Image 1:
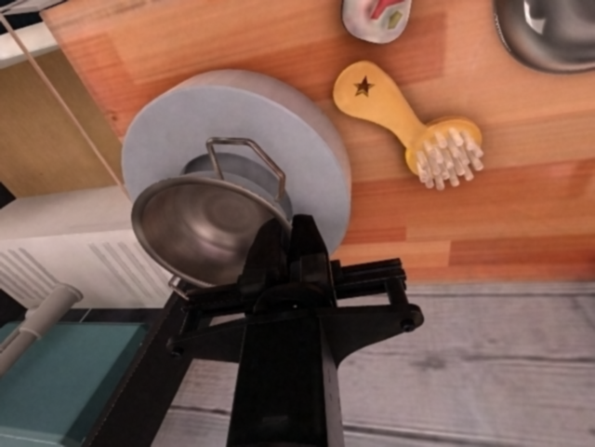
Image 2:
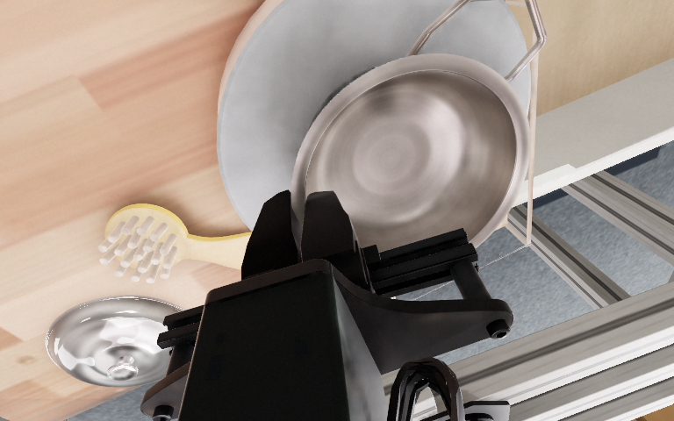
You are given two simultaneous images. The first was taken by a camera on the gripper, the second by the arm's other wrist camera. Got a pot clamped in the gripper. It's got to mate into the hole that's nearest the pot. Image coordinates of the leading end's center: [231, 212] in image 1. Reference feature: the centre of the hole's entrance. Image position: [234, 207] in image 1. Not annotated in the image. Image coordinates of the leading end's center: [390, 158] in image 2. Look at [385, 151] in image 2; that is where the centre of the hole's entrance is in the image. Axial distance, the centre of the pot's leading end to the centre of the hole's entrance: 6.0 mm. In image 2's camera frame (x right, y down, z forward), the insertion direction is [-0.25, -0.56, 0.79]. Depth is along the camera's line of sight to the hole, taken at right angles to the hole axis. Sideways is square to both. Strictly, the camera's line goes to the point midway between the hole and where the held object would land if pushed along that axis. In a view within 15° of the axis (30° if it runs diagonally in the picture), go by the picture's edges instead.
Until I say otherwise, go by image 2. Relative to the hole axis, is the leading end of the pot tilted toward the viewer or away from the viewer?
Away

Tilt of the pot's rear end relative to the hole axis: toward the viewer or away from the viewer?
Toward

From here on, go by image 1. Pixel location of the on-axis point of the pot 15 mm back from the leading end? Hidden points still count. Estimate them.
[224, 228]

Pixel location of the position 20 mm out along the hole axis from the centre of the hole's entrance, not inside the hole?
[223, 227]

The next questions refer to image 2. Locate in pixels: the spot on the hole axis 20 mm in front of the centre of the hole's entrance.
[403, 172]

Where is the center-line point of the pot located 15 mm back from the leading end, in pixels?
[402, 172]

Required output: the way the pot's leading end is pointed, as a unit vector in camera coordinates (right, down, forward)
[-0.21, -0.51, 0.84]

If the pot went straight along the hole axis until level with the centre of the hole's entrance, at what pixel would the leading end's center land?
[385, 153]

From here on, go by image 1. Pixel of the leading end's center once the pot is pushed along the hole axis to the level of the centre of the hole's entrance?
[234, 206]

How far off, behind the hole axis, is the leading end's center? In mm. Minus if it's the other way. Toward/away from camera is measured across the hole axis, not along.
-1
